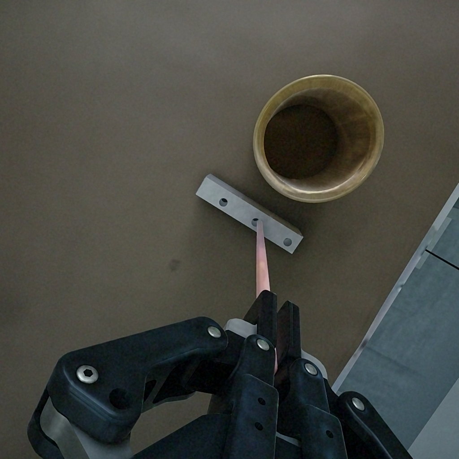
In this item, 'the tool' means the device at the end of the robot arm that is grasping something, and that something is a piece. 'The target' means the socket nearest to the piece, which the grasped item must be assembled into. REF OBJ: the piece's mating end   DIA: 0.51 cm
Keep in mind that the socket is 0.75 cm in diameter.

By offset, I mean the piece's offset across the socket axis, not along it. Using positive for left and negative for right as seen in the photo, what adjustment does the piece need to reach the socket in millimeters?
+3.4 mm
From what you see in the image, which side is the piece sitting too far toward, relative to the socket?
The right
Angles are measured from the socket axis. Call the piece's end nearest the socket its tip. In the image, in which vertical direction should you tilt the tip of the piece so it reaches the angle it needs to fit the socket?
Down
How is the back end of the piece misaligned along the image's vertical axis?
Tilted down
